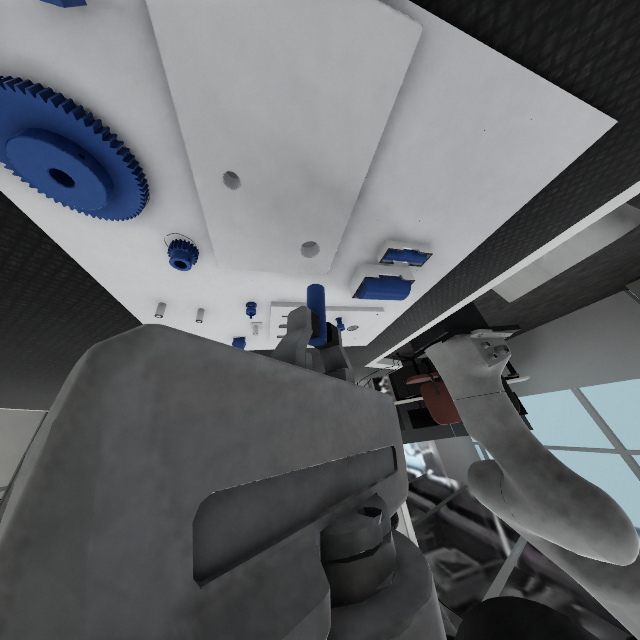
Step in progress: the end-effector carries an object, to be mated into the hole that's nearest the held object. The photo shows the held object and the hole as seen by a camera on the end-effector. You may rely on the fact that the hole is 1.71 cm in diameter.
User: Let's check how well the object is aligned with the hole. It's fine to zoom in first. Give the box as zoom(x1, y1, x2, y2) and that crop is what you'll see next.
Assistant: zoom(240, 200, 410, 370)
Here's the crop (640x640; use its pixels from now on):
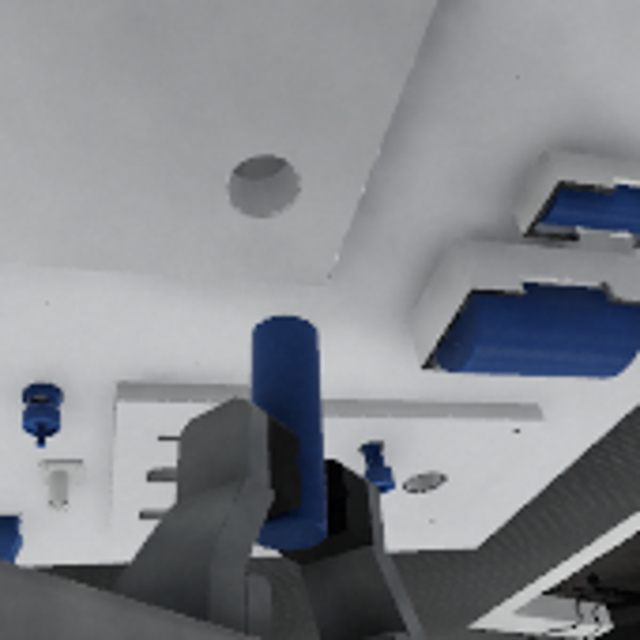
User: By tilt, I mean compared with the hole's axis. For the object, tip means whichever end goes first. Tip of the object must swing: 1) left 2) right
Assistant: 1
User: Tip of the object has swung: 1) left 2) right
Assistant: 2
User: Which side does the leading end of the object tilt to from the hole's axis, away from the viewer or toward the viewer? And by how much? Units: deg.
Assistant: away, 1°
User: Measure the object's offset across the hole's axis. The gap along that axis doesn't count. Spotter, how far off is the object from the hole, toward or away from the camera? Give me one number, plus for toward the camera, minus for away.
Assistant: -11.7 mm
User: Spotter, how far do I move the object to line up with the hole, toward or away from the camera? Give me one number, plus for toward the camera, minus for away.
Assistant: +11.7 mm
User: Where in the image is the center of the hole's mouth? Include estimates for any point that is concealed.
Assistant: (263, 188)
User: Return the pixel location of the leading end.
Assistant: (284, 335)
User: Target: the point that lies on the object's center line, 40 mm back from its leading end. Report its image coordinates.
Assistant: (287, 494)
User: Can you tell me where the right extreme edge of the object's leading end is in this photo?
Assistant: (318, 333)
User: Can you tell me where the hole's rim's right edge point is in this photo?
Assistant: (300, 182)
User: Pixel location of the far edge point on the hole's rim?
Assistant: (268, 217)
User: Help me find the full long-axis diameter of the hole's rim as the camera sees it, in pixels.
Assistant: 75 px
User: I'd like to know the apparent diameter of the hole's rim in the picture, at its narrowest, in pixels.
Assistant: 60 px
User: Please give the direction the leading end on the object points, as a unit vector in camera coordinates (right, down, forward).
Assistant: [-0.02, -0.87, 0.50]
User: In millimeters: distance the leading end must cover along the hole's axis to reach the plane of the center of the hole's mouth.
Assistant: 34.9 mm
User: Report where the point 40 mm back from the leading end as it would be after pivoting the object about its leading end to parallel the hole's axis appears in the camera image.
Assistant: (311, 492)
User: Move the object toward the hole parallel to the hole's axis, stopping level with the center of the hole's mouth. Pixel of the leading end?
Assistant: (266, 226)
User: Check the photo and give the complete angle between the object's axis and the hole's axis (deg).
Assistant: 7°
